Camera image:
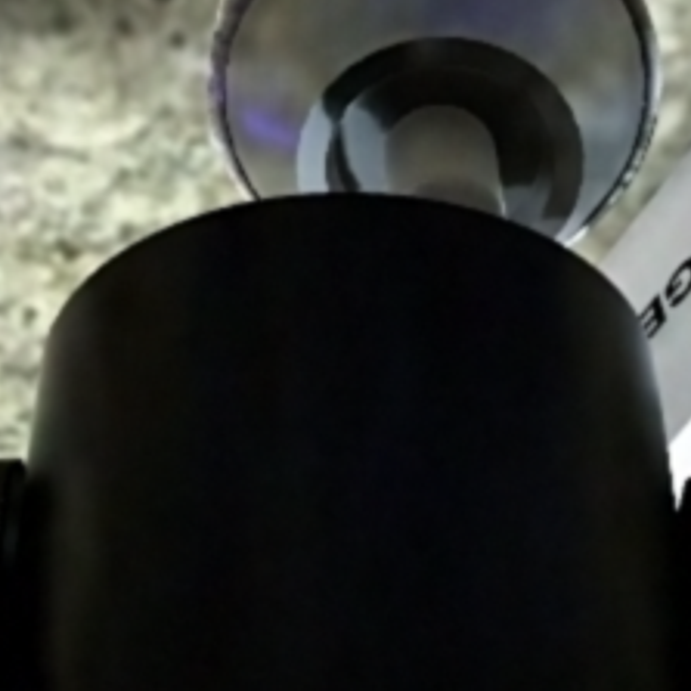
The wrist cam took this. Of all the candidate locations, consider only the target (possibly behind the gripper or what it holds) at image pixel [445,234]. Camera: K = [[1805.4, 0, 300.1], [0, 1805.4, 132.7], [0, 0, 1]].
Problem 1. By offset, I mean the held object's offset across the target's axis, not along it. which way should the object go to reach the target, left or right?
right
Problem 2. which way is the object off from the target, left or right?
left
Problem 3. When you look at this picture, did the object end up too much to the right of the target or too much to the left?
left
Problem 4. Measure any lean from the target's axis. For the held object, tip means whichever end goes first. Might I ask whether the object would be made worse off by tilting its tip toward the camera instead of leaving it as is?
Yes
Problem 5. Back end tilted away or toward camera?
away
